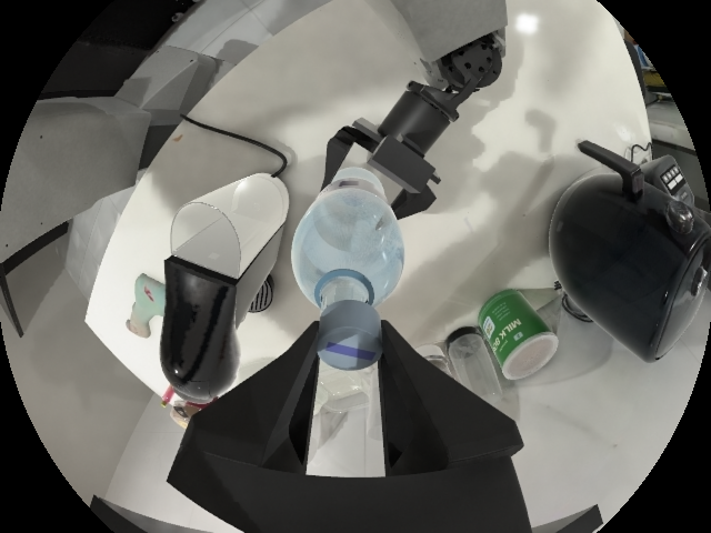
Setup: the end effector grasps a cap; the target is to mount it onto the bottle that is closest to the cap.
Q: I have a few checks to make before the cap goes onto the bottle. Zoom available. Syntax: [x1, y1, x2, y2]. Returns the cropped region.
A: [300, 260, 420, 380]
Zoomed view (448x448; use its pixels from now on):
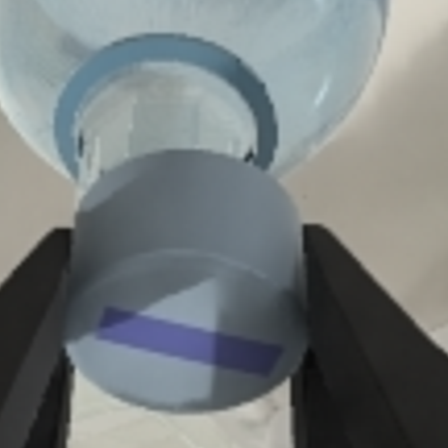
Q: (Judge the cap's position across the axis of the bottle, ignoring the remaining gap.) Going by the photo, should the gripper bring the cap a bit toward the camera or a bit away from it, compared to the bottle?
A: A bit away from the camera, 2 mm.
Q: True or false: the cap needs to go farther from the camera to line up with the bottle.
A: True
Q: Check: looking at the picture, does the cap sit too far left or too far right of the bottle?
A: Too far right
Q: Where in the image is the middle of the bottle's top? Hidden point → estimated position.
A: (157, 220)
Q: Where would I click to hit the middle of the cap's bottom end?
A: (187, 240)
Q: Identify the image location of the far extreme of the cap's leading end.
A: (181, 317)
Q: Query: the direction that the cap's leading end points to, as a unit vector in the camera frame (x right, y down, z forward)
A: [0.00, -0.49, 0.87]
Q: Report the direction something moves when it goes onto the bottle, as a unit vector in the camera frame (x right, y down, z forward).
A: [0.02, -0.48, 0.88]
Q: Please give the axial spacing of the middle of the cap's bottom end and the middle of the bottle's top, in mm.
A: 5 mm
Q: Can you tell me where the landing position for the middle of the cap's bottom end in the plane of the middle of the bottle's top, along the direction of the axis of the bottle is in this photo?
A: (189, 212)
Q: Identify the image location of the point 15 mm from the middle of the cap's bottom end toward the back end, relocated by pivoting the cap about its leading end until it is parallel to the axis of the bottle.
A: (183, 328)
